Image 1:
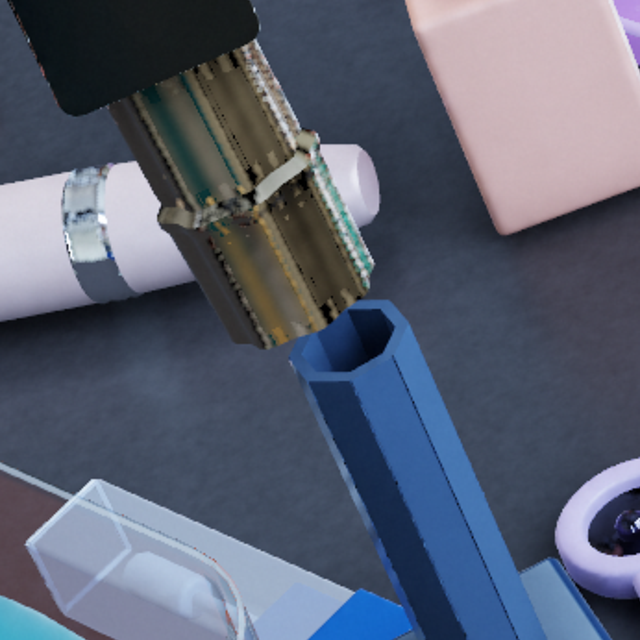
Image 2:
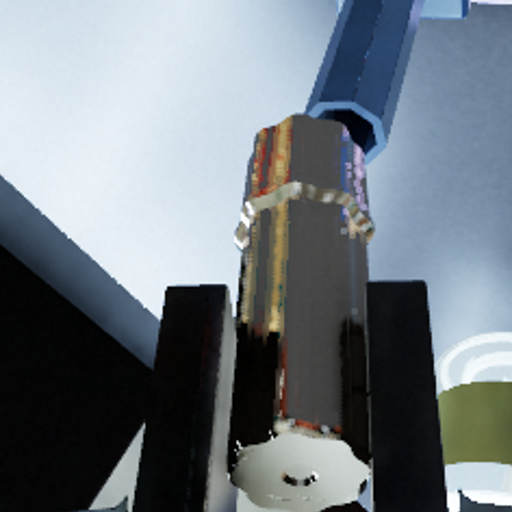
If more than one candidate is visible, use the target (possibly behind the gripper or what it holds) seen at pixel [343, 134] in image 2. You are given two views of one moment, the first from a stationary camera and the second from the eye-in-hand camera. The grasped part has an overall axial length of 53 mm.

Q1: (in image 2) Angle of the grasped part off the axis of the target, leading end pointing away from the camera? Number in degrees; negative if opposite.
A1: 6.7

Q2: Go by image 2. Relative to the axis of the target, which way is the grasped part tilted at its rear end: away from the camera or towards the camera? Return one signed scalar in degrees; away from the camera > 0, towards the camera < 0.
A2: -6.7

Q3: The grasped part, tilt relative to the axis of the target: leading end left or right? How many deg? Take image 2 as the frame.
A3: 10.9° left

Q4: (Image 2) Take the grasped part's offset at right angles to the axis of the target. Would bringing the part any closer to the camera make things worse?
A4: Yes

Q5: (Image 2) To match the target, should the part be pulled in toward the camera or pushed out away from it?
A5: Pushed out
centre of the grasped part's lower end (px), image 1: (303, 301)
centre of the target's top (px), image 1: (348, 340)
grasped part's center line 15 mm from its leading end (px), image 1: (240, 184)
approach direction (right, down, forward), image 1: [0.31, 0.73, 0.61]
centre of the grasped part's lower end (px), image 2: (305, 161)
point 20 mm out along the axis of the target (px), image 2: (314, 227)
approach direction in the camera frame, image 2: [0.22, -0.71, 0.67]
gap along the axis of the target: 9.7 mm
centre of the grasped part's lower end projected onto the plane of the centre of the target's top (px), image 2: (319, 118)
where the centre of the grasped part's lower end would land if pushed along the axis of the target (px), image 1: (333, 369)
